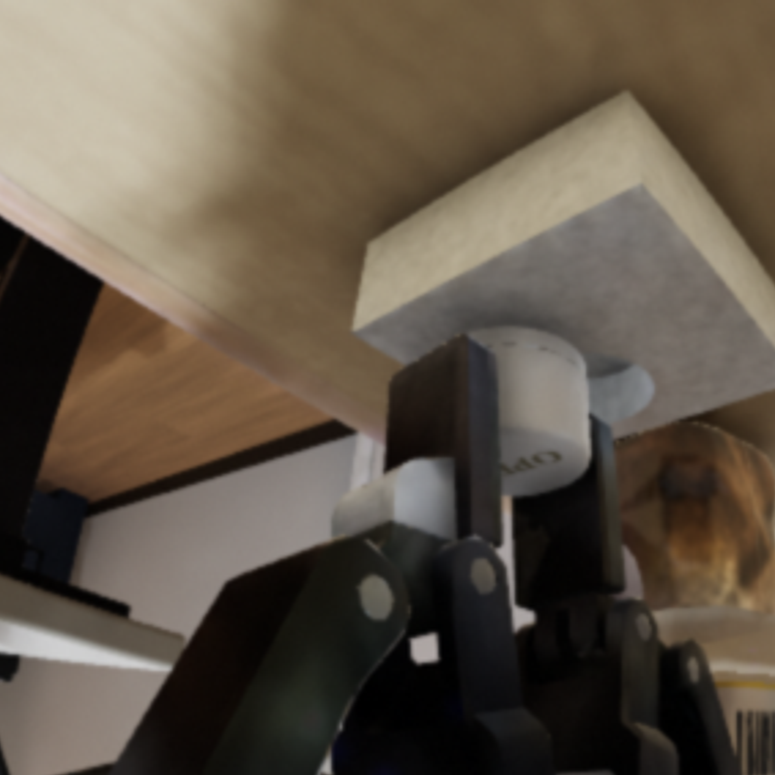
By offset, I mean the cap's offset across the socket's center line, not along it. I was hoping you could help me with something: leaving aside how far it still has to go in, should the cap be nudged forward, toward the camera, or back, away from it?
back
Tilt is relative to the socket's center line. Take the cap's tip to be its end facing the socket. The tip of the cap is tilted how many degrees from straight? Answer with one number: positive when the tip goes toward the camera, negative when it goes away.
-2°
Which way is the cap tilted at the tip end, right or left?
Left
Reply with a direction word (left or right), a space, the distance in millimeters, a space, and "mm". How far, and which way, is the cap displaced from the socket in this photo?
left 15 mm
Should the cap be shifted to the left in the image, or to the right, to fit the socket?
It should be shifted to the right.
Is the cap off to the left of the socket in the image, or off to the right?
It's off to the left.
